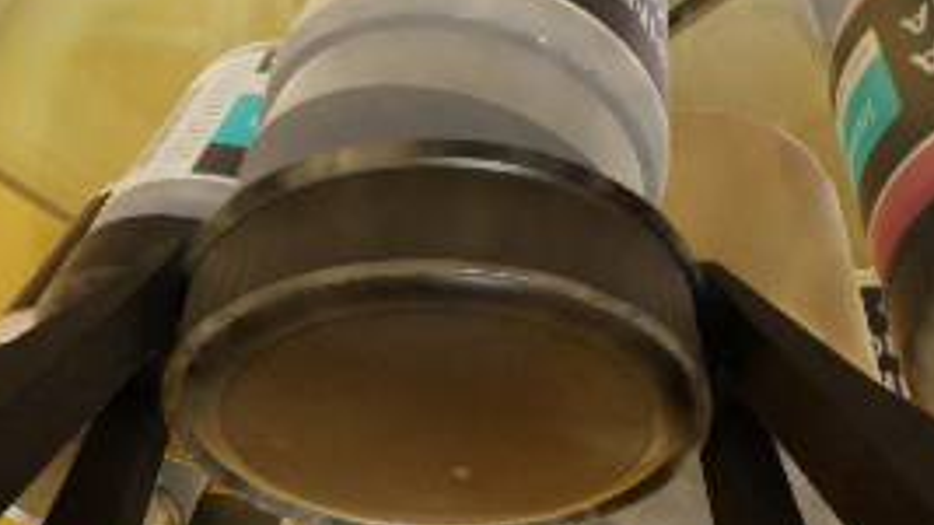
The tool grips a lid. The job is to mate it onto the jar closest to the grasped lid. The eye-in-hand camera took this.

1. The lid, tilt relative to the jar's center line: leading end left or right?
left
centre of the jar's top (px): (432, 245)
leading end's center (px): (442, 323)
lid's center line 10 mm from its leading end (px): (439, 392)
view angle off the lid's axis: 57 deg
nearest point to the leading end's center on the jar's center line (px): (413, 311)
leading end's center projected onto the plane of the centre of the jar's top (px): (459, 256)
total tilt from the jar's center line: 10 deg
